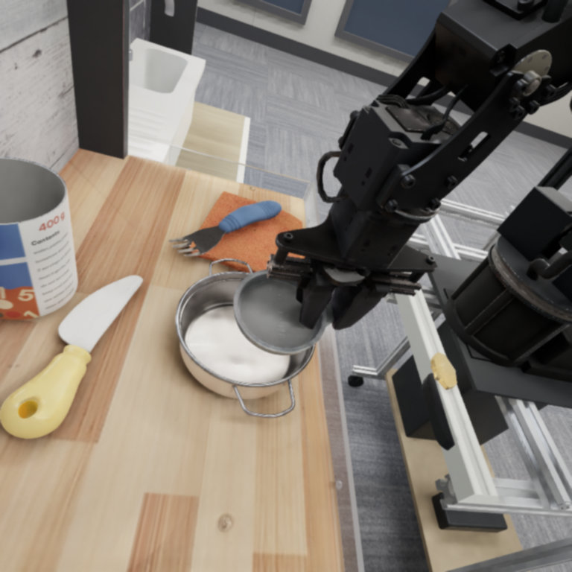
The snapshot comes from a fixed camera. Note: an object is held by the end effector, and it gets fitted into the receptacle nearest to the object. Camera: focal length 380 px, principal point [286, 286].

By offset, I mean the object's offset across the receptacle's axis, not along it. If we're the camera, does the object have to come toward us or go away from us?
toward us
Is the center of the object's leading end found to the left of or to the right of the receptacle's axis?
Right
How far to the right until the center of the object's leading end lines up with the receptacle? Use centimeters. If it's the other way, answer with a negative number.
-1.6
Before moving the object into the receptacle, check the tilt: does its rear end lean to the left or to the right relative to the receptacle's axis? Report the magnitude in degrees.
Right, 3°
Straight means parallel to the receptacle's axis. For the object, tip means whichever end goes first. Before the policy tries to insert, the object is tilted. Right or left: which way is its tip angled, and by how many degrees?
Left, 3 degrees
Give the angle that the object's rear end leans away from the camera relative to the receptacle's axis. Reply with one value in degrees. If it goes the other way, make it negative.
-8
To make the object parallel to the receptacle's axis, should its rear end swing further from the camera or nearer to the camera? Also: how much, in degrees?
Further, 8°
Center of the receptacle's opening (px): [249, 321]
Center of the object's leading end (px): [278, 314]
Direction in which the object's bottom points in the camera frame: [-0.30, 0.56, 0.77]
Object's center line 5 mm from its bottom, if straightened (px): [280, 309]
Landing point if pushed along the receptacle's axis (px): [273, 324]
